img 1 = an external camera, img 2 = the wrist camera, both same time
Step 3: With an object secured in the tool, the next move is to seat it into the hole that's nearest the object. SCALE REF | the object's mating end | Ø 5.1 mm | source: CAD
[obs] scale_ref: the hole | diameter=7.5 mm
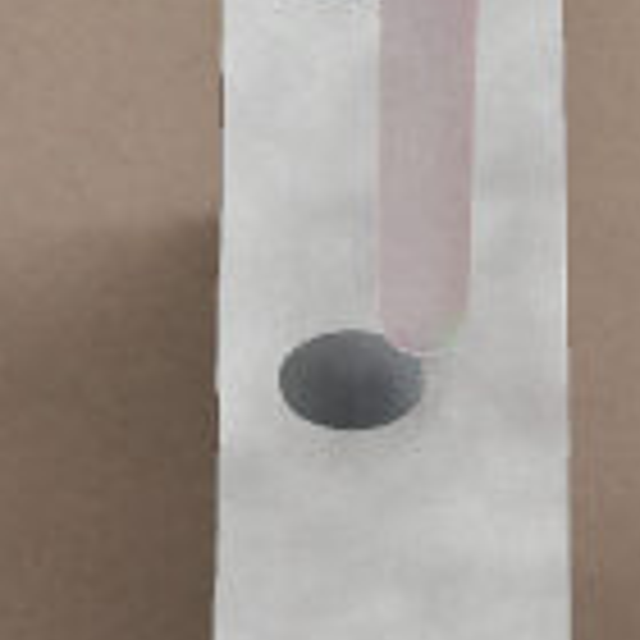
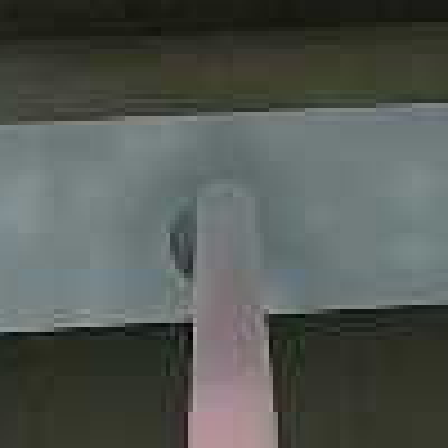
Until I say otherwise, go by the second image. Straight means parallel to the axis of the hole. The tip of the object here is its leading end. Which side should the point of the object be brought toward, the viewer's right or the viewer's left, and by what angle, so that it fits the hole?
The viewer's left, 14°

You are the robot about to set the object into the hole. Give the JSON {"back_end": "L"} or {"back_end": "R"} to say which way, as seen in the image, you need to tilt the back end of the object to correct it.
{"back_end": "R"}

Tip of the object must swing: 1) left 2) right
1

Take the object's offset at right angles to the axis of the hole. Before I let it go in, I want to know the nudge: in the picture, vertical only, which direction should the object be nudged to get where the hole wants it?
Down
